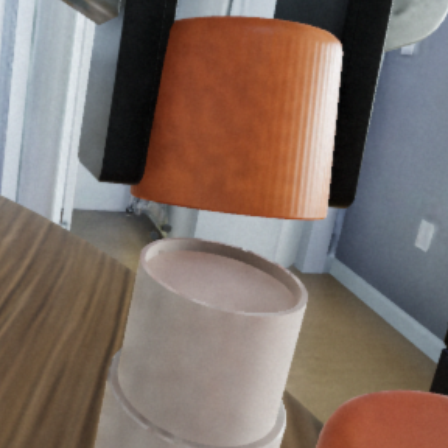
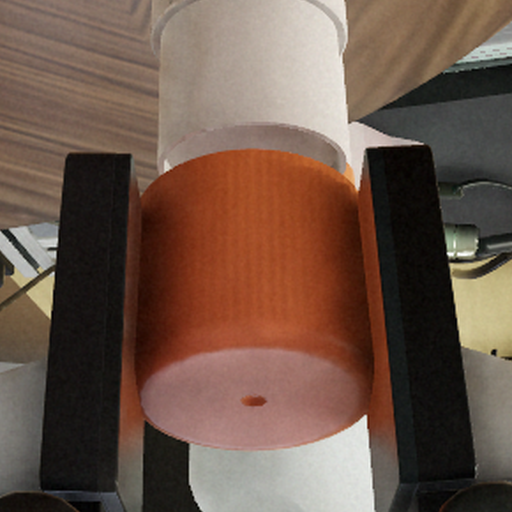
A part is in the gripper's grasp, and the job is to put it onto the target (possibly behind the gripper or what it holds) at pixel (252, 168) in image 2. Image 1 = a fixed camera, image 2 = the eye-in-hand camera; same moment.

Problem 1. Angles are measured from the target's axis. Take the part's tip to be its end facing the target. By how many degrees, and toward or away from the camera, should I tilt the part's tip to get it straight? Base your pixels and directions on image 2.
14 degrees, toward the camera.
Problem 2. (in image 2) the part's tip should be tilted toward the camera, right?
yes
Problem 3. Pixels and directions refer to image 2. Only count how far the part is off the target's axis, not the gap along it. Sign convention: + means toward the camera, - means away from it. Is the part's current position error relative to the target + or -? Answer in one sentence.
The error is +.
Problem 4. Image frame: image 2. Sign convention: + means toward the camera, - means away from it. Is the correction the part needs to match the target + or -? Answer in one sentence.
The correction is -.
